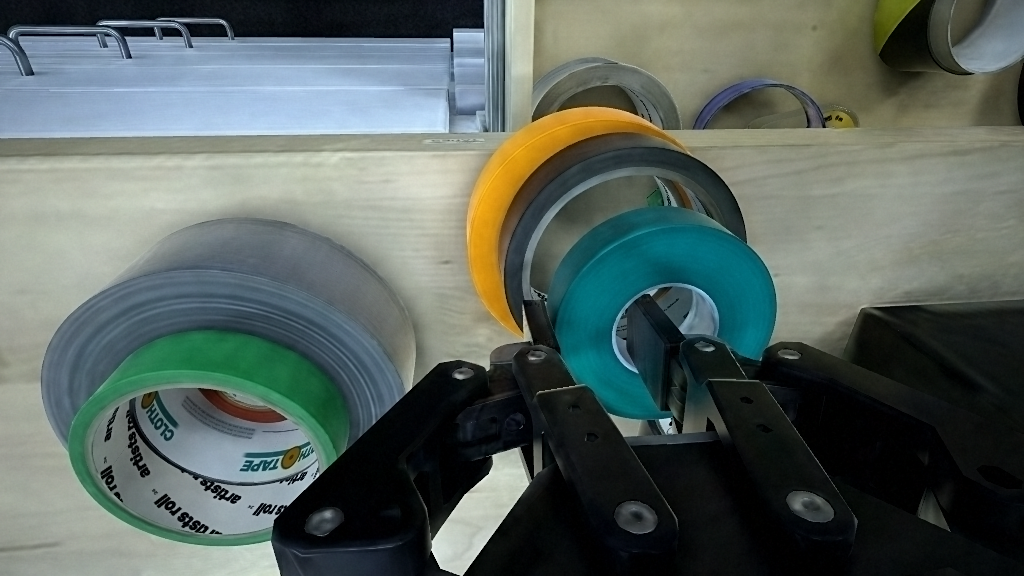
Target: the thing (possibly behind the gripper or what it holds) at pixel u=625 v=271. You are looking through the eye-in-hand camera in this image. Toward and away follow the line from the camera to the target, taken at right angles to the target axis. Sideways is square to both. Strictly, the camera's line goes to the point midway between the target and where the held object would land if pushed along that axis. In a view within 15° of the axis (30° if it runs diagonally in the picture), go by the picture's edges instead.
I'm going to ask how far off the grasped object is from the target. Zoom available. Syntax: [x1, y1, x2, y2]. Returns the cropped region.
[480, 140, 850, 510]
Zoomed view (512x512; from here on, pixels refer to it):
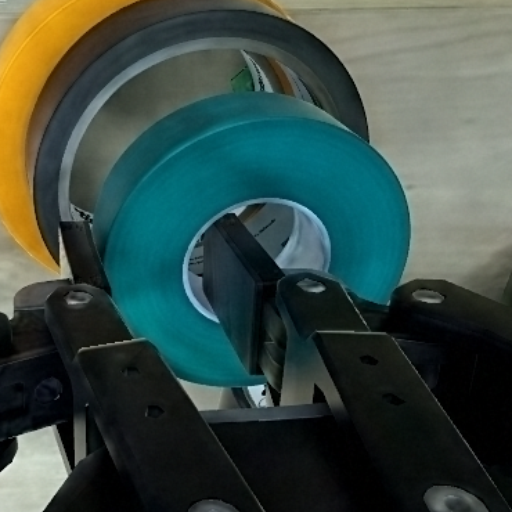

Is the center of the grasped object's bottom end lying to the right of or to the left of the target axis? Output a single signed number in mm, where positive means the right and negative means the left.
0.1

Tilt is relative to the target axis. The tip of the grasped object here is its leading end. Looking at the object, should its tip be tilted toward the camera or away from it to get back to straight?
toward

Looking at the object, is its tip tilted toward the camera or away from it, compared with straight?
away

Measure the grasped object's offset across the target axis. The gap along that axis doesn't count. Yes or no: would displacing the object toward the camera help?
Yes

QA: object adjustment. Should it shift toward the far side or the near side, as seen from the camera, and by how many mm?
Near side, 5.2 mm
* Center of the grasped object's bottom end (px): [231, 226]
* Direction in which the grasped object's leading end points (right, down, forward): [-0.06, -0.43, 0.90]
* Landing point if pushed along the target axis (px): [210, 195]
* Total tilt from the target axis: 4°
